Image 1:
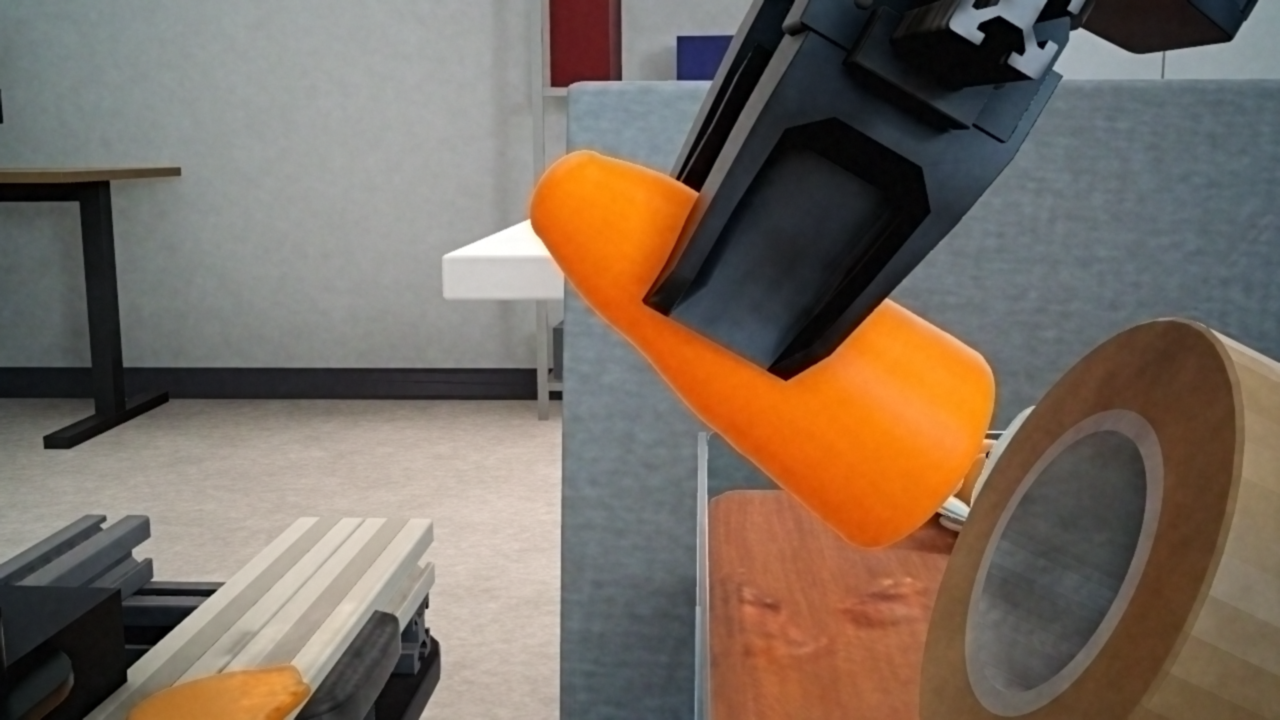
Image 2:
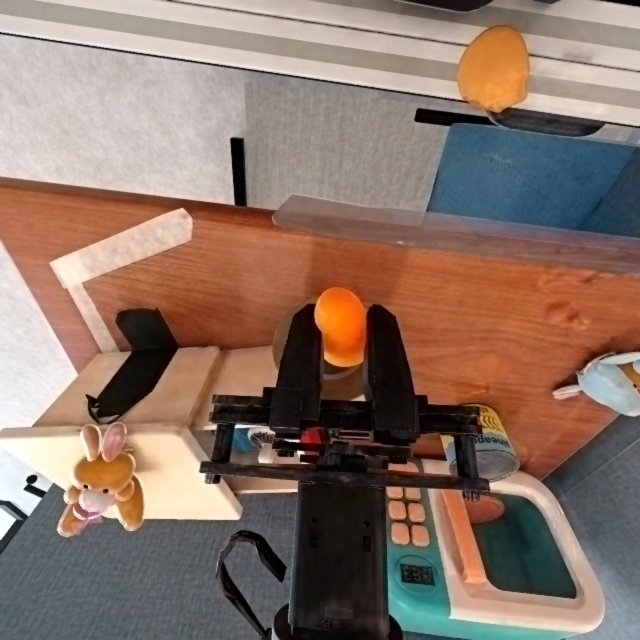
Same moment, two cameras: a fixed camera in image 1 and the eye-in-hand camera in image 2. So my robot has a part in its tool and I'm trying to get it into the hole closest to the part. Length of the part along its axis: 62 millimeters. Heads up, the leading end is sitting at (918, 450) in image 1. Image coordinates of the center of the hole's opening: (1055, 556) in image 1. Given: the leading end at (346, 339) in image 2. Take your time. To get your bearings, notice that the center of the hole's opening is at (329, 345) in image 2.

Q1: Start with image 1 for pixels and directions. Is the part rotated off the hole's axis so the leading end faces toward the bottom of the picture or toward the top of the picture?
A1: Down
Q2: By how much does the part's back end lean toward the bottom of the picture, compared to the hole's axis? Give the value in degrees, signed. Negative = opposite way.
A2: -6.7
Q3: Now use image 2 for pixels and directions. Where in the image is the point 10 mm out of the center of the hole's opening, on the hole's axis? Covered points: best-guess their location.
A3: (330, 338)
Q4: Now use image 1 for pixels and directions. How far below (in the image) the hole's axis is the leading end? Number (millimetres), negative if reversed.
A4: -4.9
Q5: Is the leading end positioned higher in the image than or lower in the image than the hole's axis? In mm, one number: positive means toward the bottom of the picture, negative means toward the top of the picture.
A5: -4.9
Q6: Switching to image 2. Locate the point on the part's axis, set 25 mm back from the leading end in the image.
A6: (341, 325)
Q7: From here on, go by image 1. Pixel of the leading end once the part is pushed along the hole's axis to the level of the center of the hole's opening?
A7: (1048, 512)
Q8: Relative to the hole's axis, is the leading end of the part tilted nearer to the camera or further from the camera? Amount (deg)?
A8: 9.9 degrees further
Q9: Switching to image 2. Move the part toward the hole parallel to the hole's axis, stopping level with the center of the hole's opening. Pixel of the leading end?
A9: (343, 352)
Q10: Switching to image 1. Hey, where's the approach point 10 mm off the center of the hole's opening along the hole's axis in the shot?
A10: (987, 524)
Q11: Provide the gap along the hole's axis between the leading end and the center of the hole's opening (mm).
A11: 20.1
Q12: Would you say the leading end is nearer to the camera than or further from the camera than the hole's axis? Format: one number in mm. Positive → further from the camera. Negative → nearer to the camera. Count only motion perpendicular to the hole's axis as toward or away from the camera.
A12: +7.8
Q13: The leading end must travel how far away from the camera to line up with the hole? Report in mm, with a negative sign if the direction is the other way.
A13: -7.8
